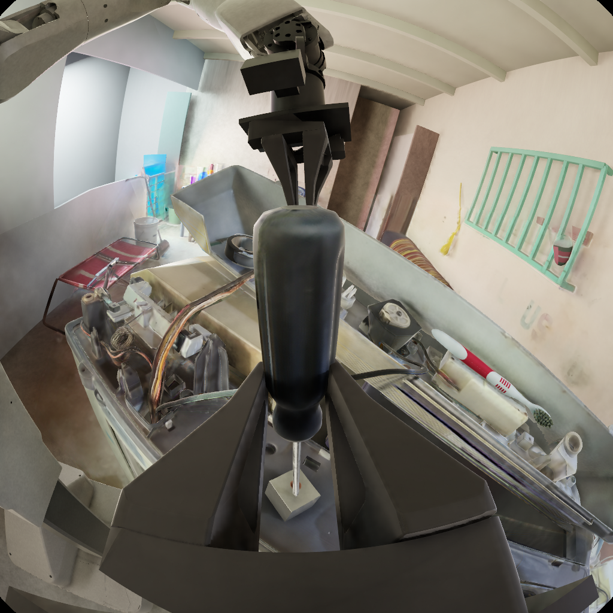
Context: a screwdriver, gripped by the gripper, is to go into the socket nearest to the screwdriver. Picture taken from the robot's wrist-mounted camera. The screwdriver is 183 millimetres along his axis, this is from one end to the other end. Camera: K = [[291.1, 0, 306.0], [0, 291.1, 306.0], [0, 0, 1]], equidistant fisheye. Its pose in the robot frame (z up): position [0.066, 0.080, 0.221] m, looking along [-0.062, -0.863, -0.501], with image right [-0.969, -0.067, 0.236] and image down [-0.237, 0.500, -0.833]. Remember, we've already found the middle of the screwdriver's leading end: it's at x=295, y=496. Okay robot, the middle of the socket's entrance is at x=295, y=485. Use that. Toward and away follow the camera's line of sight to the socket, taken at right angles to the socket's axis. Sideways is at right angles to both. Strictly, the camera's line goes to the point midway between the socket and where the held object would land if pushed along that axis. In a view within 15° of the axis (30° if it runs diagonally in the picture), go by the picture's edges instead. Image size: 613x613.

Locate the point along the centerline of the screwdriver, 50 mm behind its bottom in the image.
x=295, y=463

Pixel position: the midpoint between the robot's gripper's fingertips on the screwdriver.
x=296, y=371

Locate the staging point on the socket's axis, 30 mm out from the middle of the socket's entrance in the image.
x=305, y=467

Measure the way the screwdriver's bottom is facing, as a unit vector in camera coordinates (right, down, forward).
[-0.02, 0.86, 0.50]

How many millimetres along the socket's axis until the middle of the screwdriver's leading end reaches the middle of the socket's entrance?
0.7 mm

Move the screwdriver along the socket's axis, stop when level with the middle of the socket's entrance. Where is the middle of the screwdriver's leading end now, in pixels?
x=295, y=496

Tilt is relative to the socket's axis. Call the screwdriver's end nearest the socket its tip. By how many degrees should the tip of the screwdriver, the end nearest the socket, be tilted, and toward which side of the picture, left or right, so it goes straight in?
11.5° to the left

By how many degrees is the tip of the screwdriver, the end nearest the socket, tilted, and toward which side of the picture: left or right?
11.5° to the right

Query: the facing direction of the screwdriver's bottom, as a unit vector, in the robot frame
[-0.22, 0.00, -0.98]

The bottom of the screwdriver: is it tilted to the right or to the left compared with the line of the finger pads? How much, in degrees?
right, 0.6°

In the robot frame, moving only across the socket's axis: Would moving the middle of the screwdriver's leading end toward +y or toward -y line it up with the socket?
-y

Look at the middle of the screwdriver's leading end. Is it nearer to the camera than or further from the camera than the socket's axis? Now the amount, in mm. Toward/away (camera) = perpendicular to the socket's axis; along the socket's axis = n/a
nearer, 8.2 mm

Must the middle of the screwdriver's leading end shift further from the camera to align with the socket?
yes
